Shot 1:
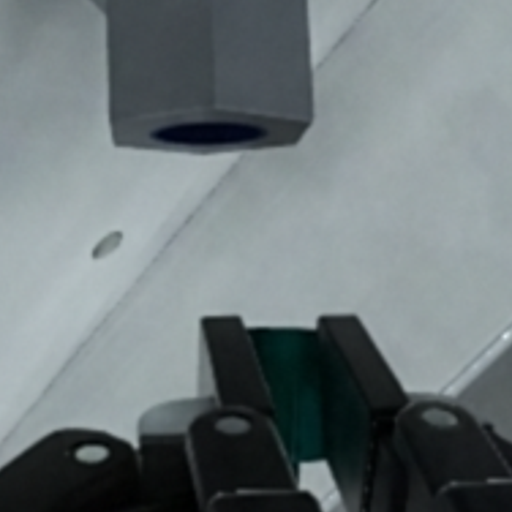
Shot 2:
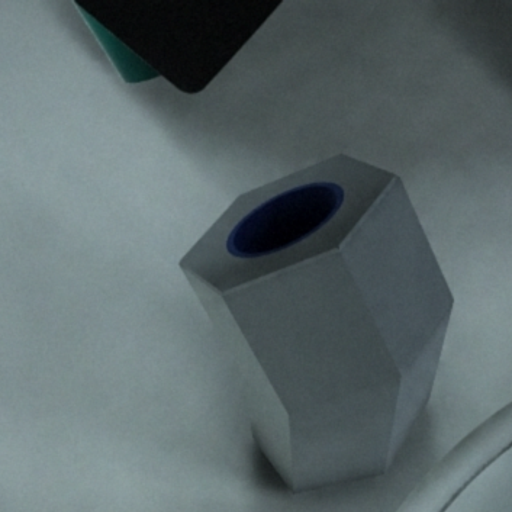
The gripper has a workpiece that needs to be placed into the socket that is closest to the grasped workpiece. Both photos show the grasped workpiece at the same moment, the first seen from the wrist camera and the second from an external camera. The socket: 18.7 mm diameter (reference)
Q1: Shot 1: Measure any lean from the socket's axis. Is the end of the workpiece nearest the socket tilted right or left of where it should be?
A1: right
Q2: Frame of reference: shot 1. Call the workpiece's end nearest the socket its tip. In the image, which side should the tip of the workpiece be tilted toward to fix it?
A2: Left
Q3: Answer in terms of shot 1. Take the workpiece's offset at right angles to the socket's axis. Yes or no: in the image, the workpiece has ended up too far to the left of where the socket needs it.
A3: No
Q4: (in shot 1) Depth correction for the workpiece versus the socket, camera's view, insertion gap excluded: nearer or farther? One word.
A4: nearer
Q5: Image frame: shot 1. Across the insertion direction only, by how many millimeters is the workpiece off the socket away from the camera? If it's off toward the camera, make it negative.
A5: +2.1 mm
